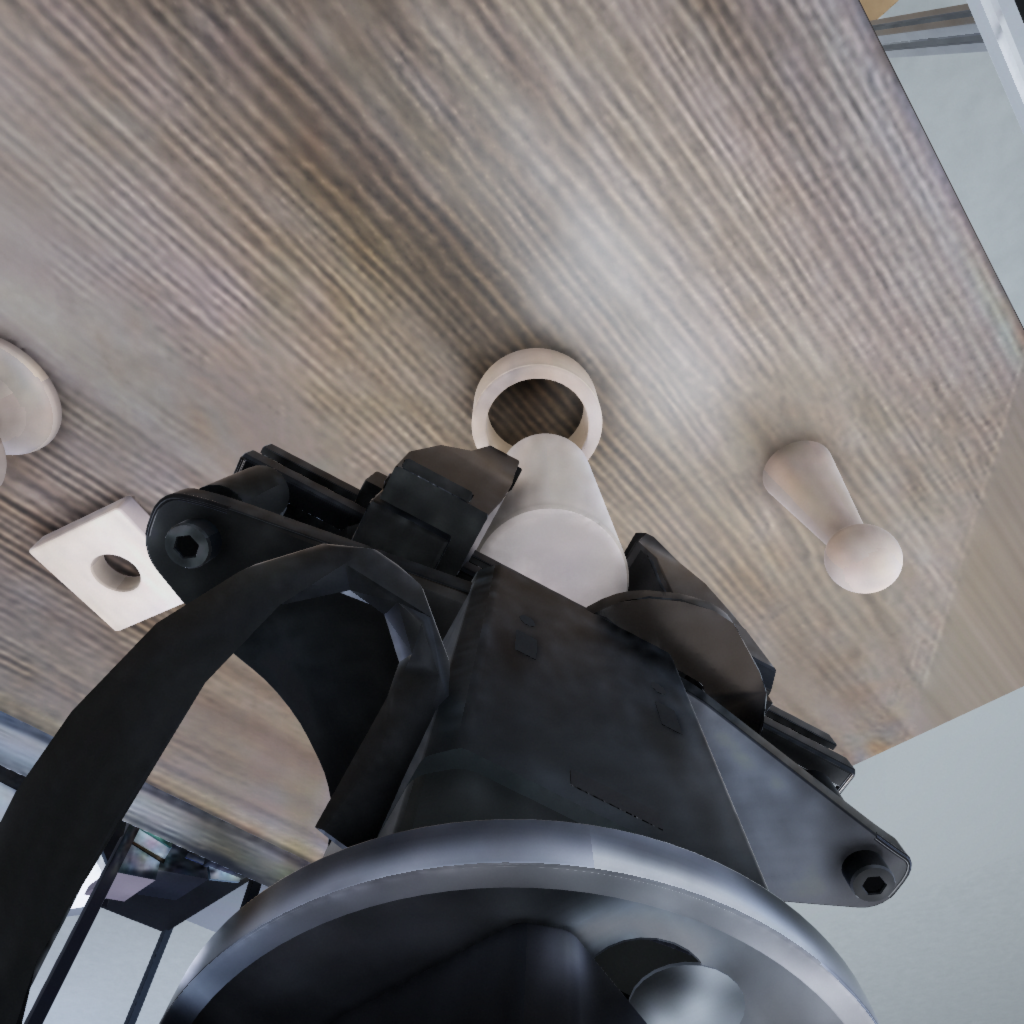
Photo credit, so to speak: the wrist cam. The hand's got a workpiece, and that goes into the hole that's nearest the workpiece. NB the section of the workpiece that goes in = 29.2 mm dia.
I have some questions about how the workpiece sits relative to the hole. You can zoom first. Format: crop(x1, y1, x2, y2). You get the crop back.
crop(340, 340, 860, 860)
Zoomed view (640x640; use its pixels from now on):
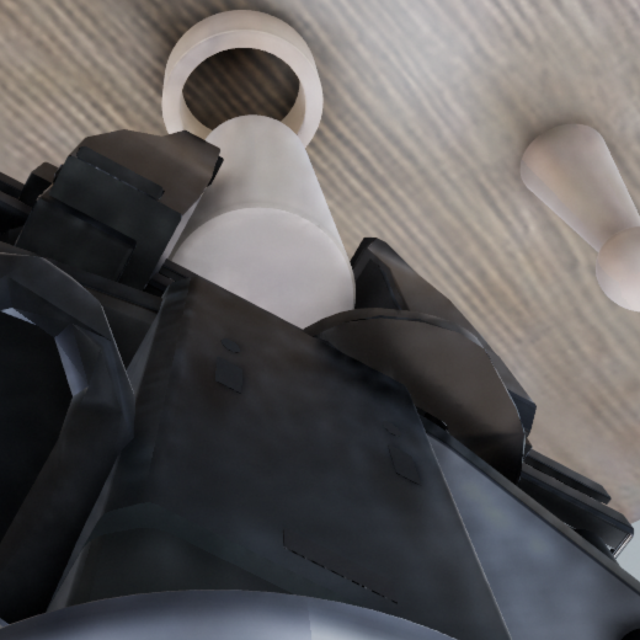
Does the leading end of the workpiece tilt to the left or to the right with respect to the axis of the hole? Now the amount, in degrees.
1° right
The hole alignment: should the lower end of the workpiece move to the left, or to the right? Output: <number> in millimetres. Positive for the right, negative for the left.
-1.1
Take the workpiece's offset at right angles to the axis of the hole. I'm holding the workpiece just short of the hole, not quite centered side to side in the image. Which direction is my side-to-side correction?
Leftward.
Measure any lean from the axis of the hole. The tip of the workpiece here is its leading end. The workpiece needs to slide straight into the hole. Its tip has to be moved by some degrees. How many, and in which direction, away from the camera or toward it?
18 degrees, toward the camera.
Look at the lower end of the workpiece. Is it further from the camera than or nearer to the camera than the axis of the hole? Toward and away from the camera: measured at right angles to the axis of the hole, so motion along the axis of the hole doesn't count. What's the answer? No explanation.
Further
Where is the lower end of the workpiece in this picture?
(252, 171)
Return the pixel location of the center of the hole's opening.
(242, 108)
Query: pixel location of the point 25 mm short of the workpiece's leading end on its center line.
(253, 194)
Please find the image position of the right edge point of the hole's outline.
(305, 102)
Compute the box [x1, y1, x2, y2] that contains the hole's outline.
[179, 48, 305, 162]
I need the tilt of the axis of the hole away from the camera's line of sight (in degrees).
26
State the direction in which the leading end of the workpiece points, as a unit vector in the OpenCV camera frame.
[0.04, -0.26, 0.97]
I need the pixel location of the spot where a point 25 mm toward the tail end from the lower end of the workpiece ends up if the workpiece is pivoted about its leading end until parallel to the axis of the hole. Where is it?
(257, 226)
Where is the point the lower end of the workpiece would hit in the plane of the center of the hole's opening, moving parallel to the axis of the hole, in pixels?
(251, 160)
